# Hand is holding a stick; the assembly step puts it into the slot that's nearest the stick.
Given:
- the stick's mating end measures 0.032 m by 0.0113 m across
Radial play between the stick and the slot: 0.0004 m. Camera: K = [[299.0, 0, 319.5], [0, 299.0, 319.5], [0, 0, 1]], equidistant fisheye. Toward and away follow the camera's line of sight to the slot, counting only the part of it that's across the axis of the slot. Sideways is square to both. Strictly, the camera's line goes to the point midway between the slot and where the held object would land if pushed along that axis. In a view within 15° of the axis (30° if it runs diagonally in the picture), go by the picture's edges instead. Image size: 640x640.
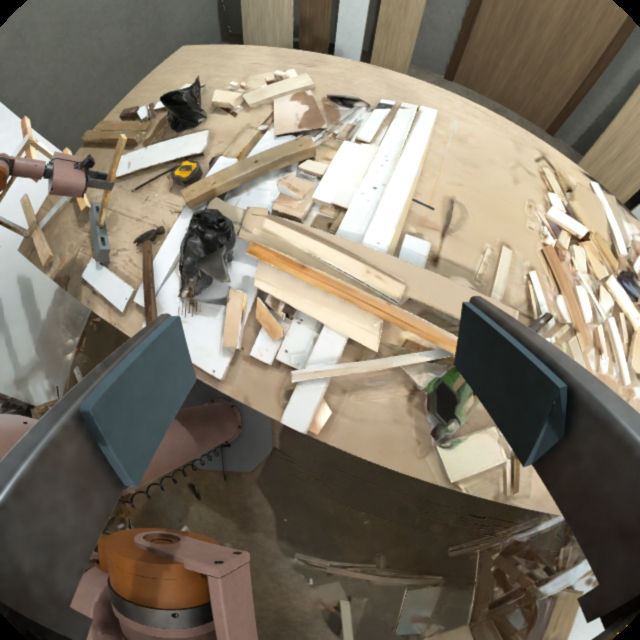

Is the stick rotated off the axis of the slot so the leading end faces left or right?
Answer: Right
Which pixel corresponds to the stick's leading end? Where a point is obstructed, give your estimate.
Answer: (100, 223)
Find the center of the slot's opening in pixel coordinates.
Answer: (100, 224)
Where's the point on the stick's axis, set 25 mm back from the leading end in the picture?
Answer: (101, 216)
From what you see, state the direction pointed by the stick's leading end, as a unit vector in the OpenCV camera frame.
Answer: [-0.59, 0.58, 0.57]
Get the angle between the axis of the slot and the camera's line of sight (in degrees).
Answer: 49
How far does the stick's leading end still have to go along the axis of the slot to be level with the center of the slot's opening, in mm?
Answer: Unclear from this far: about 0 to 21 mm. A closer look would settle it.
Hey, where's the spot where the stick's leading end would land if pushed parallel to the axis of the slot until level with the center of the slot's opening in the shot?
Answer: (99, 224)
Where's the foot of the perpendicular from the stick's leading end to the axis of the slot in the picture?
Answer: (100, 223)
